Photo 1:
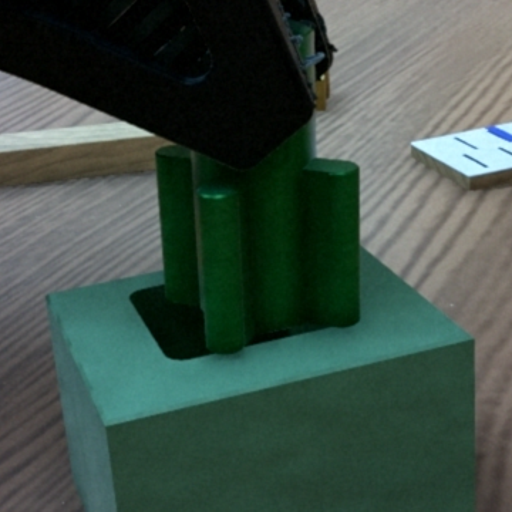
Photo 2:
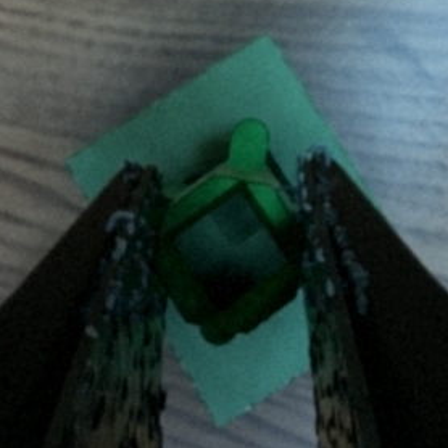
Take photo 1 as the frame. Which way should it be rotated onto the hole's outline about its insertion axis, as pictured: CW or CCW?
CW

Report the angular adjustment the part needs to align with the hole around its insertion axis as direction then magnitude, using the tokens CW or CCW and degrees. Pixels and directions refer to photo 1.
CW 3

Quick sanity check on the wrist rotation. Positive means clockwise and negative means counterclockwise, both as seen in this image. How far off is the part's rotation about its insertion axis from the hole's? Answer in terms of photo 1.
-3°

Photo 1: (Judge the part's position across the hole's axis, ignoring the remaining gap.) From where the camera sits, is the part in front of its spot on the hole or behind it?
in front

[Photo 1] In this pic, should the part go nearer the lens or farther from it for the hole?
Farther

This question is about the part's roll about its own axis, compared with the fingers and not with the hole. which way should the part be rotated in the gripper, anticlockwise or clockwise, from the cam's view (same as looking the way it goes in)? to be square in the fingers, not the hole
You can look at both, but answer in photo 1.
clockwise

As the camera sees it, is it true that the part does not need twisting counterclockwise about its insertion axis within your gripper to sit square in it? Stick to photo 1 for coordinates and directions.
Yes

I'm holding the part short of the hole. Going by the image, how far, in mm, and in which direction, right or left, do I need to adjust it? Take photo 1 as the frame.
5.0 mm, left

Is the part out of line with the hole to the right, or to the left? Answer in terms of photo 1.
right

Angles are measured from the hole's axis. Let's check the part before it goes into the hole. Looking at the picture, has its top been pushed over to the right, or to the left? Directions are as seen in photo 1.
Right

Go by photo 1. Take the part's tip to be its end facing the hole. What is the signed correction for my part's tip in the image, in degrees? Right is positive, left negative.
2°

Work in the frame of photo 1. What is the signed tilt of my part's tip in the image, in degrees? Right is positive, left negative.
-2°
